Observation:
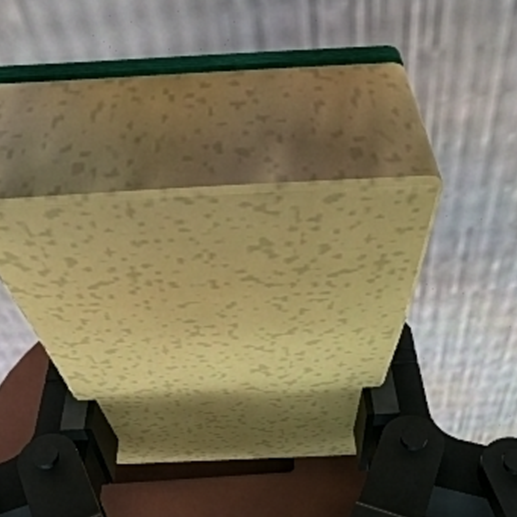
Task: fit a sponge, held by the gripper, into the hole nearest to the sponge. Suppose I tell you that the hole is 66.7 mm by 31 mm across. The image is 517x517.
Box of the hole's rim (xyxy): [47, 375, 295, 488]
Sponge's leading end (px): [236, 408]
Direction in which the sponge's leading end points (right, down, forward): [0.06, 0.44, 0.90]
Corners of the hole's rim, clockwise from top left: [64, 394], [291, 375], [295, 471], [47, 488]
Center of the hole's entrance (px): [172, 430]
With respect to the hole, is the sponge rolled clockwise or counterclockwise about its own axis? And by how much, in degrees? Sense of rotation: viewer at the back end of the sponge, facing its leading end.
0 degrees
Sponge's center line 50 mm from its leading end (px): [220, 303]
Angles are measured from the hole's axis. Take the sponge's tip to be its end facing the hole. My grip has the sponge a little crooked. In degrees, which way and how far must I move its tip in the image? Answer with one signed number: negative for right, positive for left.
-2°
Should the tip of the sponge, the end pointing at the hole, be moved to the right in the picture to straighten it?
Yes
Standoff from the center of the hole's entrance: 5 mm
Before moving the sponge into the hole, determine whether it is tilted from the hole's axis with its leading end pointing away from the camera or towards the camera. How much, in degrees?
Away, 9 degrees
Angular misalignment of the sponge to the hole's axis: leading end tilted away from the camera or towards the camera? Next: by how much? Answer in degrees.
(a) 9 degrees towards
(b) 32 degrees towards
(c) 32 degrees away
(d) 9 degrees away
d
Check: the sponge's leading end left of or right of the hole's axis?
Right
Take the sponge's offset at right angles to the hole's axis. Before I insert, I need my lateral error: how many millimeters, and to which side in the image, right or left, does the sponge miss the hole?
18 mm, right
